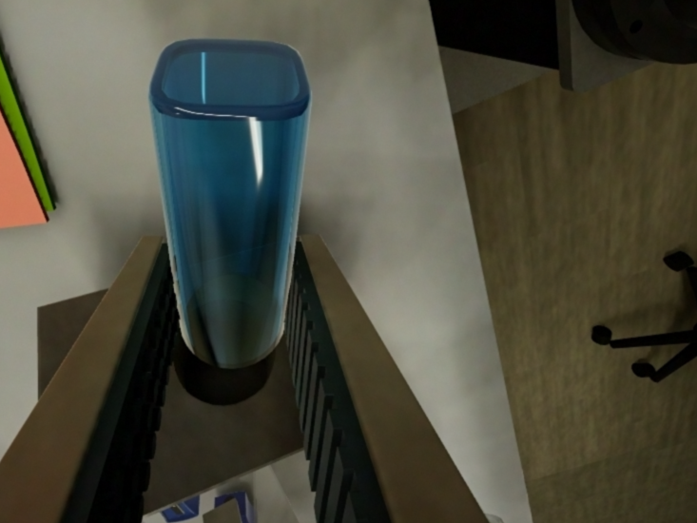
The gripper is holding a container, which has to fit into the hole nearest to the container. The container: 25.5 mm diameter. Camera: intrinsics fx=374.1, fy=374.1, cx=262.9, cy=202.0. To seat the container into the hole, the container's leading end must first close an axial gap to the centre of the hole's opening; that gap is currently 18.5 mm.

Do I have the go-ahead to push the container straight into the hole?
No. Tilt the container's back end 9° nearer to the camera, pivoting on its leading end. Move the container 2.2 mm to the left and 2.8 mm nearer to the camera. Then slide it straight in.
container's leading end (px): (233, 315)
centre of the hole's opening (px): (224, 347)
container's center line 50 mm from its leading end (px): (232, 151)
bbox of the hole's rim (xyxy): [172, 299, 275, 405]
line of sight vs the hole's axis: 15°
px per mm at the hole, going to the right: 3.6
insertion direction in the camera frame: [-0.07, 0.58, 0.81]
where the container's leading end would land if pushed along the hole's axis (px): (232, 337)
